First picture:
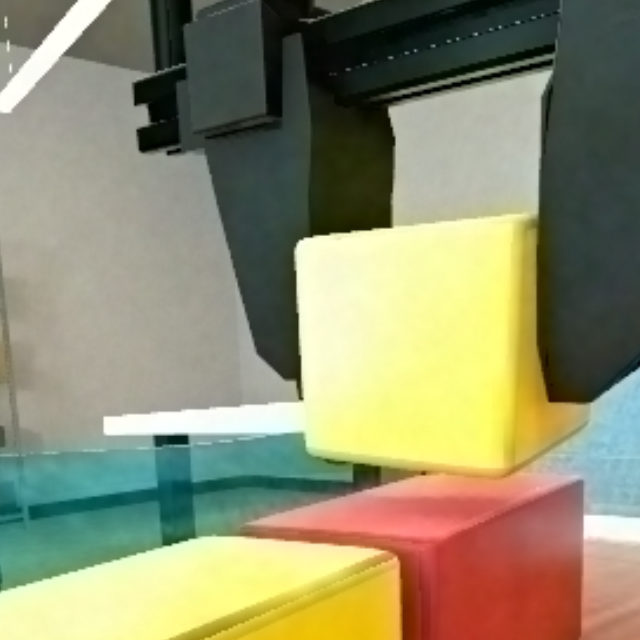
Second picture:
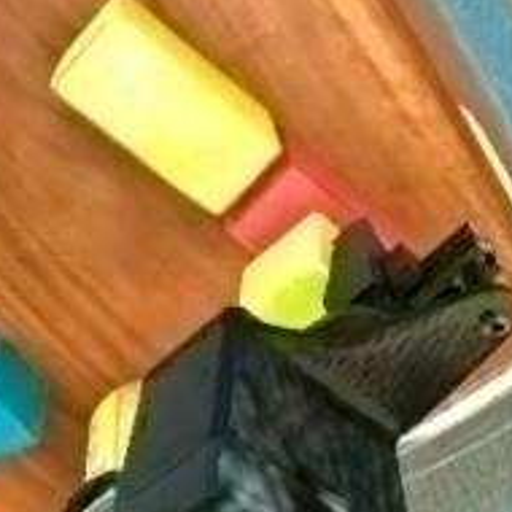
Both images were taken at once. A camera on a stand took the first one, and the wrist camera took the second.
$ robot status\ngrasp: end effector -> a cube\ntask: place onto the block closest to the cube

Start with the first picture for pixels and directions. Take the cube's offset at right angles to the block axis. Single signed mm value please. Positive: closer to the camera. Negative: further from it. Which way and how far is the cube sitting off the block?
7
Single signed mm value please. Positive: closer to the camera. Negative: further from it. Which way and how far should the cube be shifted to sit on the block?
-7
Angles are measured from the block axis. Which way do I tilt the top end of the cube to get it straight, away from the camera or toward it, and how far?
Away from the camera, 10 degrees
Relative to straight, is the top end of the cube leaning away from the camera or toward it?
It leans 10 degrees toward the camera.
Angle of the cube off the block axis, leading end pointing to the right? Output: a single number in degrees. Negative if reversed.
-1
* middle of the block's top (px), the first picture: [429, 496]
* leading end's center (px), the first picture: [446, 443]
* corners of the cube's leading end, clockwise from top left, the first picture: [299, 458], [403, 414], [593, 428], [508, 485]
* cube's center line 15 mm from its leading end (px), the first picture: [448, 335]
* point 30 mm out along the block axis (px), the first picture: [426, 294]
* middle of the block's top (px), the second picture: [333, 253]
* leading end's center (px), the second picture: [314, 271]
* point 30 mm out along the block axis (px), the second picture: [357, 311]
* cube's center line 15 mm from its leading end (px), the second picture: [314, 299]
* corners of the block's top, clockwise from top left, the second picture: [292, 160], [435, 271], [369, 332], [222, 232]
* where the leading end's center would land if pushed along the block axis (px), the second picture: [308, 256]
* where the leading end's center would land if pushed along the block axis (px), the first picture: [447, 503]
